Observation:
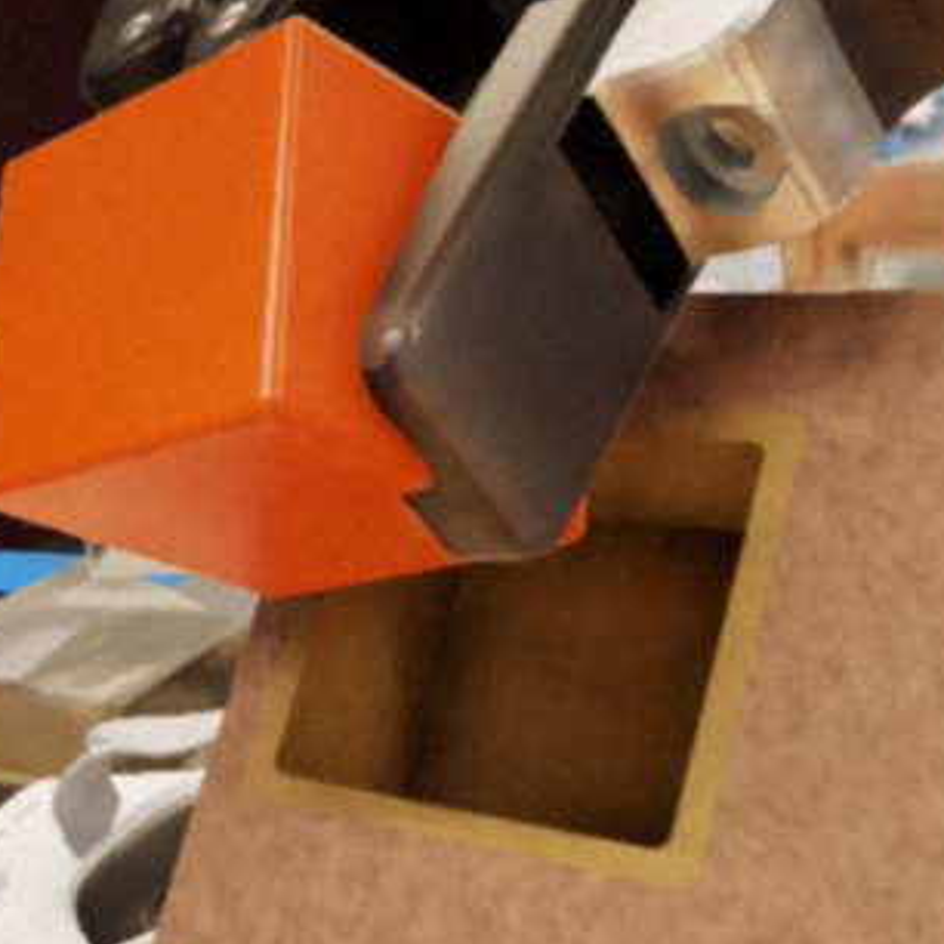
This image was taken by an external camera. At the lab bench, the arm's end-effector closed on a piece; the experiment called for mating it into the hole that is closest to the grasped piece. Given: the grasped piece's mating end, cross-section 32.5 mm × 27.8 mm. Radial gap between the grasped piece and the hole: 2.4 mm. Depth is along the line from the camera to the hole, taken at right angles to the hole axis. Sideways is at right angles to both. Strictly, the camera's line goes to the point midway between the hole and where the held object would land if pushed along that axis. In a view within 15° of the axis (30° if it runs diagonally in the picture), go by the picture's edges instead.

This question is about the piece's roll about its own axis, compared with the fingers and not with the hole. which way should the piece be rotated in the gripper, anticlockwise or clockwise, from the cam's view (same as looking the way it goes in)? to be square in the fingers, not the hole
clockwise
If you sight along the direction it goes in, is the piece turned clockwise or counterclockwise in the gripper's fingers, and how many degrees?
Counterclockwise, 8 degrees
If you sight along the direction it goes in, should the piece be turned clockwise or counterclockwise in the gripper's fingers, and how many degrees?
Clockwise, 8 degrees
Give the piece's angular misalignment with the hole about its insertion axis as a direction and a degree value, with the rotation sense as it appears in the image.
anticlockwise 11 deg
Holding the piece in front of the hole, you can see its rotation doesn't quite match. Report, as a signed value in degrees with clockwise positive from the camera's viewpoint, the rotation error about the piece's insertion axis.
-11 degrees
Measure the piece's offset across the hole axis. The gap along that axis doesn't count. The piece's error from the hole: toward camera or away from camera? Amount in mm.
Away from camera, 11.1 mm.
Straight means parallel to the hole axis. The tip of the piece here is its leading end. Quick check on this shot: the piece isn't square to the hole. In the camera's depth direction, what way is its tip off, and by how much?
Toward the camera, 4°
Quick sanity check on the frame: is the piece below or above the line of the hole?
Above
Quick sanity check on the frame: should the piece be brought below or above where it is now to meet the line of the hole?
Below
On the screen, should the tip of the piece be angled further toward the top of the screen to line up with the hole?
No
